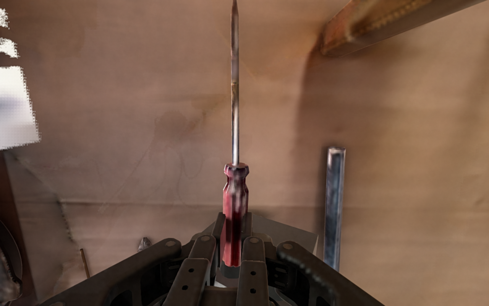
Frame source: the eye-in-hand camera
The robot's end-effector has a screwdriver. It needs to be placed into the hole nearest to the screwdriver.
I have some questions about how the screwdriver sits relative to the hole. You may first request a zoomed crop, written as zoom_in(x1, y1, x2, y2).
zoom_in(130, 156, 280, 306)
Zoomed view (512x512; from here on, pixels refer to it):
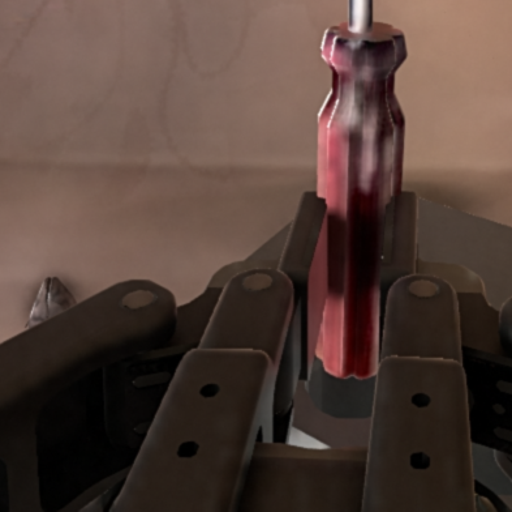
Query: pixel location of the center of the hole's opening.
(352, 379)
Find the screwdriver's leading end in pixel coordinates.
(354, 357)
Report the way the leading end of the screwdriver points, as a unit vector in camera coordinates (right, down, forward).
[-0.03, 0.97, 0.23]
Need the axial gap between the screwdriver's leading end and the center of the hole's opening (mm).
4.8 mm
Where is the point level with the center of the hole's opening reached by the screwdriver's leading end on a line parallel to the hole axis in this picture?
(354, 373)
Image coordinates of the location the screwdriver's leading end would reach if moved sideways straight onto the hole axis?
(352, 363)
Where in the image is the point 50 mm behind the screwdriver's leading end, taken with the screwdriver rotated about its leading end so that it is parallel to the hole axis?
(355, 175)
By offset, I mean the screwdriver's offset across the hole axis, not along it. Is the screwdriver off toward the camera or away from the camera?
away from the camera
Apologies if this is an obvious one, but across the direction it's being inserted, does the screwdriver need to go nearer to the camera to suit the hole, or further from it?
nearer
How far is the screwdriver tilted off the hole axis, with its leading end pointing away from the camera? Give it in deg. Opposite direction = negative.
-1
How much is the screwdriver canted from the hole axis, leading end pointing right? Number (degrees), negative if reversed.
-1
